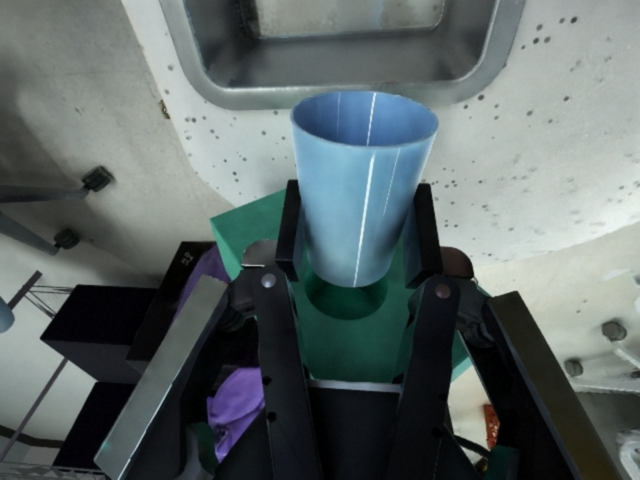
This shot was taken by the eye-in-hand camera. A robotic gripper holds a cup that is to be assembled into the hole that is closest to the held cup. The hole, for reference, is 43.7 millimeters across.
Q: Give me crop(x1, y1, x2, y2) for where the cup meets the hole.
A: crop(200, 50, 530, 380)
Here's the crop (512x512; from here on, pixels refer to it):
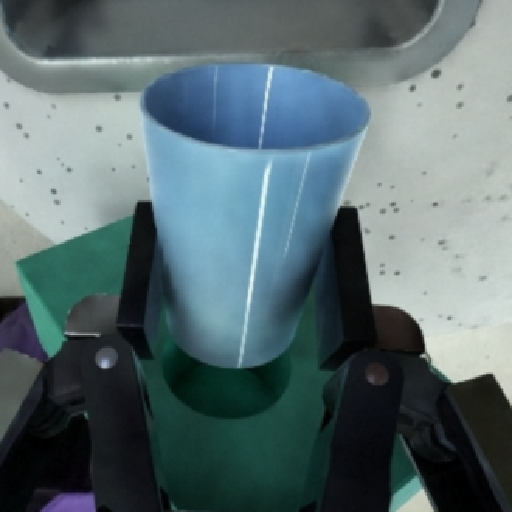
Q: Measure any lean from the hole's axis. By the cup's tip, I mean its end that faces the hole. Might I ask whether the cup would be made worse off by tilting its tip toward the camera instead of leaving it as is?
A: Yes
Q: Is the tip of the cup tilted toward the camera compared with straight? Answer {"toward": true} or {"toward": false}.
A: {"toward": true}
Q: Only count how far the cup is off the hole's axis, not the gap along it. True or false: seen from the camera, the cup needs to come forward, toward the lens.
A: False
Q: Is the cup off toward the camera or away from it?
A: toward
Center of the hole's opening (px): x=226, y=360
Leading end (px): x=230, y=320
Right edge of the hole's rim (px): x=291, y=369
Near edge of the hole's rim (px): x=219, y=418
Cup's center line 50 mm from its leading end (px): x=246, y=168
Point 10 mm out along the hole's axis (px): x=228, y=342
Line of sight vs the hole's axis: 36 degrees
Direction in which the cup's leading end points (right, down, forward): [-0.01, 0.75, 0.67]
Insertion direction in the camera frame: [-0.01, 0.68, 0.73]
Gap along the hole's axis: 25 mm
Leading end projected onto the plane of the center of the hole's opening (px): x=224, y=368
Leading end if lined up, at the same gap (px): x=231, y=313
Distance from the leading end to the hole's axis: 3 mm
